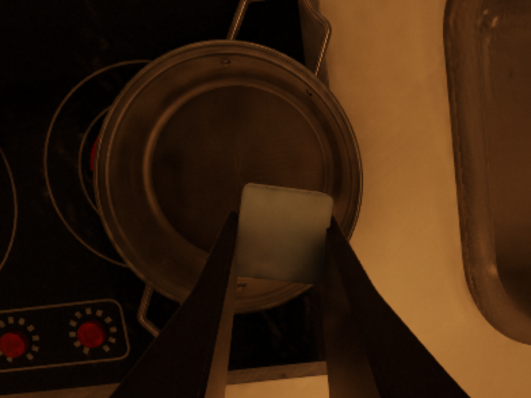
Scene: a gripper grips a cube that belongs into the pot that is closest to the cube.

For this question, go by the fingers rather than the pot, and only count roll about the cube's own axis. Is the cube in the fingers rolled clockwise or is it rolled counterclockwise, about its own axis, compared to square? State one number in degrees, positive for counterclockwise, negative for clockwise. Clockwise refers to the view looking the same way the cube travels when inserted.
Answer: -5

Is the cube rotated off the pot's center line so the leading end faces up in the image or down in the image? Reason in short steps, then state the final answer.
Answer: Leading end at (279, 225)
20 mm back along its center line: (282, 234)
If it were straight, that would be at (275, 240)
The difference has a component of 6.2 px up in the image
At about 3.63 px/mm, that's 6.2 / 3.63 = 1.7 mm
Its back end leans asin(1.7 / 20) = 5° that way, so its leading end points down in the image
Answer: down

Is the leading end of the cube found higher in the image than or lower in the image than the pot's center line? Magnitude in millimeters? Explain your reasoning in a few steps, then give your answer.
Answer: Leading end at (279, 225), pot at (226, 182)
Gap along the axis ≈ 27.6 mm
Pushed straight in, it lands at (283, 209)
Its miss has a component of 26.1 px down in the image
Scale that way ≈ 2.68 px/mm
Offset = 26.1 / 2.68 = 9.7 mm
Answer: lower, 9.7 mm

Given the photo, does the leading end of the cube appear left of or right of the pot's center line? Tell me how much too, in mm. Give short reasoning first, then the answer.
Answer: Leading end at (279, 225), pot at (226, 182)
Gap along the axis ≈ 27.6 mm
Pushed straight in, it lands at (283, 209)
Its miss has a component of 56.6 px right
Scale that way ≈ 2.71 px/mm
Offset = 56.6 / 2.71 = 20.9 mm
Answer: right, 20.9 mm
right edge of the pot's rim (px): (360, 183)
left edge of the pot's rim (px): (95, 182)
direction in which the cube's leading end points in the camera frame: [-0.07, -0.06, 1.00]
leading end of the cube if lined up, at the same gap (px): (212, 193)
